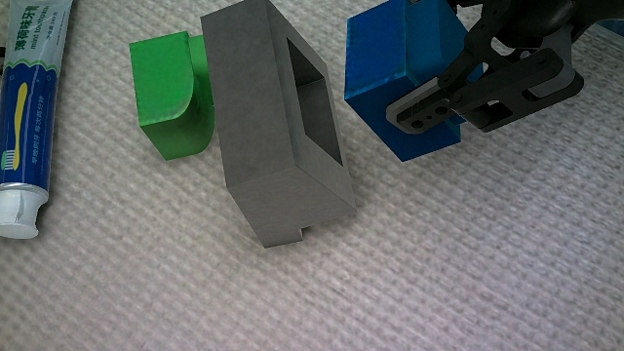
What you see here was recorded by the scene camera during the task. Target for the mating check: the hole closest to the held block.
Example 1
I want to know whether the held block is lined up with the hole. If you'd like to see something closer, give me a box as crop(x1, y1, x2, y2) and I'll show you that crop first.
crop(200, 0, 520, 320)
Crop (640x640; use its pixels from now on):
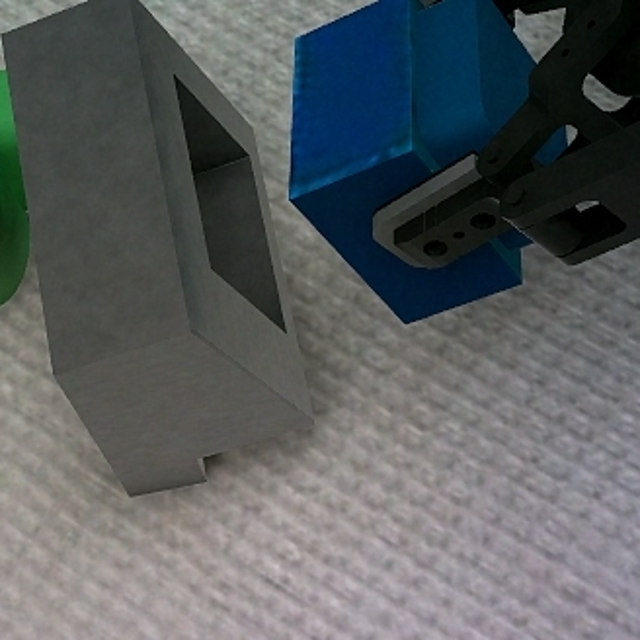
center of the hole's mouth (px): (231, 207)
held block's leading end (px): (350, 182)
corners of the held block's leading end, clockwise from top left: (294, 37), (403, 167), (405, 325), (287, 200)
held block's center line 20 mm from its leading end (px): (410, 158)
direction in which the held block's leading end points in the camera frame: [-0.83, 0.30, 0.47]
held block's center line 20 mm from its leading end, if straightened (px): (415, 160)
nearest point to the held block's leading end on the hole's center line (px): (358, 165)
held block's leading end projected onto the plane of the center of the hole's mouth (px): (218, 226)

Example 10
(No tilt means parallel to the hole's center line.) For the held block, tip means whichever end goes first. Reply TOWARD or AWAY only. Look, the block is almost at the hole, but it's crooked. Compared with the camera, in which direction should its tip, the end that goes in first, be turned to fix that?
TOWARD

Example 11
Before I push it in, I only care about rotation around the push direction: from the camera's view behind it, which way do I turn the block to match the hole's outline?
Counterclockwise

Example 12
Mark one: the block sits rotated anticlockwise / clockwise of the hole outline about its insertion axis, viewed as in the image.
clockwise

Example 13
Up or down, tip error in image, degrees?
Down 3°

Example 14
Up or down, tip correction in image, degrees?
Up 3°

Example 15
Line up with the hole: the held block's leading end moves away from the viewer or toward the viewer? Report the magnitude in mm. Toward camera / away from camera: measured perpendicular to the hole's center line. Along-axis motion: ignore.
Can't tell exactly from this view: probably between 12.0 mm away and 23.0 mm away. I'd look again from closer, or from another side.
